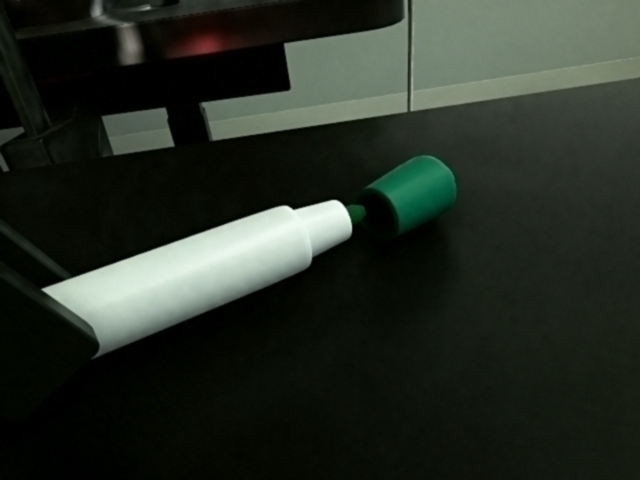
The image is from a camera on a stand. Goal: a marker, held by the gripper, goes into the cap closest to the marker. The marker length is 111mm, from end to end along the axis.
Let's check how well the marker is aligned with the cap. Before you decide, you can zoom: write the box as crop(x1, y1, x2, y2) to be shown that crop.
crop(240, 120, 480, 360)
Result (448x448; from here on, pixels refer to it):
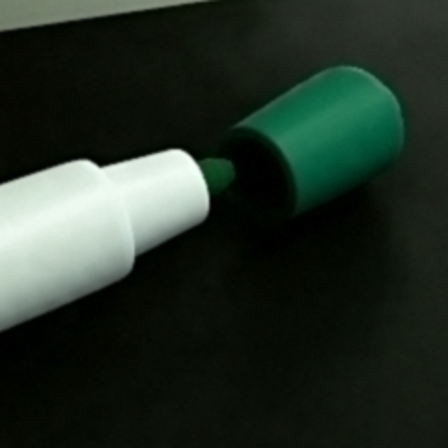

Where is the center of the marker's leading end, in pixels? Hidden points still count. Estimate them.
(229, 169)

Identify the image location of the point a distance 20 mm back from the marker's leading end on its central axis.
(109, 215)

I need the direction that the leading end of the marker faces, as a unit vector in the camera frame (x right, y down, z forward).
[0.86, -0.34, 0.39]

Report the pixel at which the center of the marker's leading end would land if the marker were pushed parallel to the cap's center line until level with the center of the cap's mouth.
(242, 162)

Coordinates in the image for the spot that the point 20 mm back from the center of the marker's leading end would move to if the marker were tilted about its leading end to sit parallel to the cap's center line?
(122, 228)

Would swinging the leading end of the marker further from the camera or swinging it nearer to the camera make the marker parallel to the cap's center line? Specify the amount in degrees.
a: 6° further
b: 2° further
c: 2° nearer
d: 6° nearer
a

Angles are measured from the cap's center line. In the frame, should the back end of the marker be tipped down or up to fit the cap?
down

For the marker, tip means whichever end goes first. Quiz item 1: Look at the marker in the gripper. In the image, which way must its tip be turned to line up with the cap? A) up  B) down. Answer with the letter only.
A
